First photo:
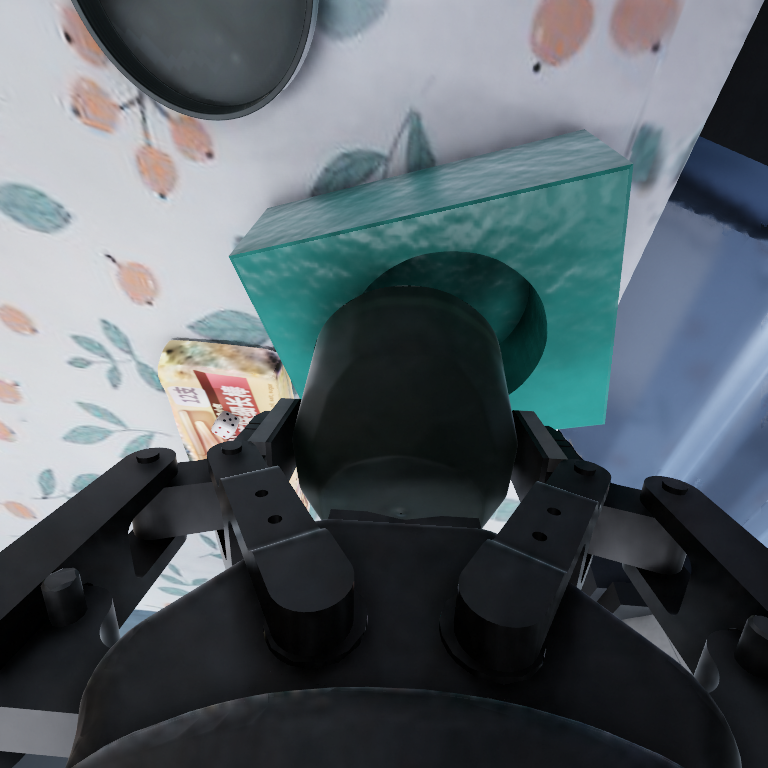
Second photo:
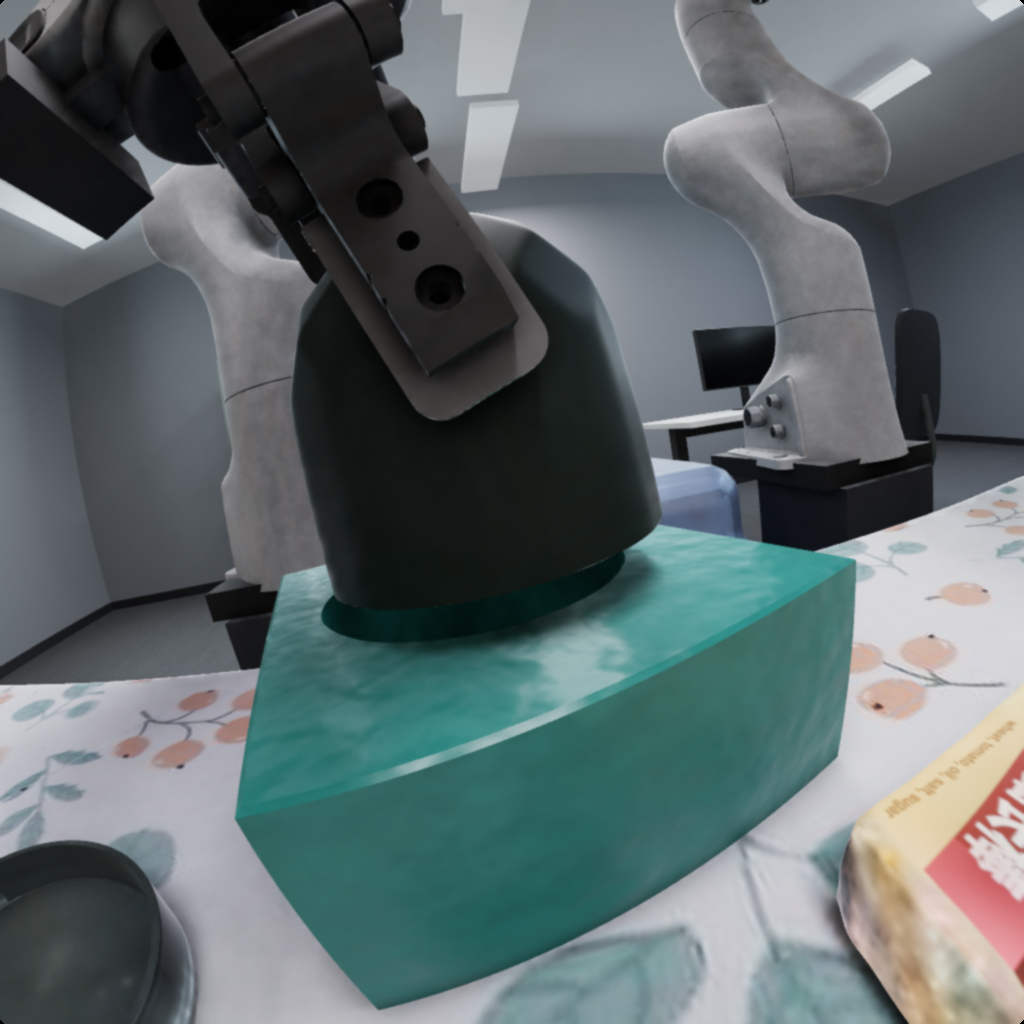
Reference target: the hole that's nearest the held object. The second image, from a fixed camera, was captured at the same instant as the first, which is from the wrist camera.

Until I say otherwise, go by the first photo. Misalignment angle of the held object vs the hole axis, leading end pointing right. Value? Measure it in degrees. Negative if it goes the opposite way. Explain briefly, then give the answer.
Leading end at (406, 372)
50 mm back along its center line: (403, 465)
If it were straight, that would be at (401, 470)
The difference has a component of 2.1 px right
At about 3.12 px/mm, that's 2.1 / 3.12 = 0.7 mm
Its tail end leans asin(0.7 / 50) = 1° that way, so its leading end points left
=> -1

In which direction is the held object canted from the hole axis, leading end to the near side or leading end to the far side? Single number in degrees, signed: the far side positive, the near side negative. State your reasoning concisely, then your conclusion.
Leading end at (406, 372)
50 mm back along its center line: (403, 465)
If it were straight, that would be at (401, 470)
The difference has a component of 5.2 px to the near side
At about 1.98 px/mm, that's 5.2 / 1.98 = 2.6 mm
Its tail end leans asin(2.6 / 50) = 3° that way, so its leading end points to the far side
=> 3

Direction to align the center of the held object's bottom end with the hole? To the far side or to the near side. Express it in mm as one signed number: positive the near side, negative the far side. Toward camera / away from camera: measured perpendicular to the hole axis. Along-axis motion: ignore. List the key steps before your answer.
The first photo: leading end at (406, 372), hole at (445, 344)
The second photo: leading end at (495, 542), hole at (470, 575)
Let g be the gap along the axis, d the offset away from the first photo's camera, and s the offset to the right in the first photo
s ≈ -16.2 mm
In the first photo it looks 10.1 mm out along the axis: 0.58 g + 0.81 d + 0.06 s = 10.1
In the second photo it looks 6.4 mm out along the axis: 0.96 g + 0.02 d + 0.27 s = 6.4
Solving: g = 11.1 mm, d = 5.7 mm
=> 5.7

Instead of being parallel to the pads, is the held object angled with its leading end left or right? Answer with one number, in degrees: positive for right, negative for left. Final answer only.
0

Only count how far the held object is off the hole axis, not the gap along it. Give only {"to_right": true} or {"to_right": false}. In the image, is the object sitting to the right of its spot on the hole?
{"to_right": false}
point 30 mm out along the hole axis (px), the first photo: (448, 392)
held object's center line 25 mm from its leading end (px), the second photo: (469, 436)
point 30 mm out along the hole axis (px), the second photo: (448, 464)
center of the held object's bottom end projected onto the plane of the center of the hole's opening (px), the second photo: (504, 586)
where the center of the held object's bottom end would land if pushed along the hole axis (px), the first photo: (406, 356)
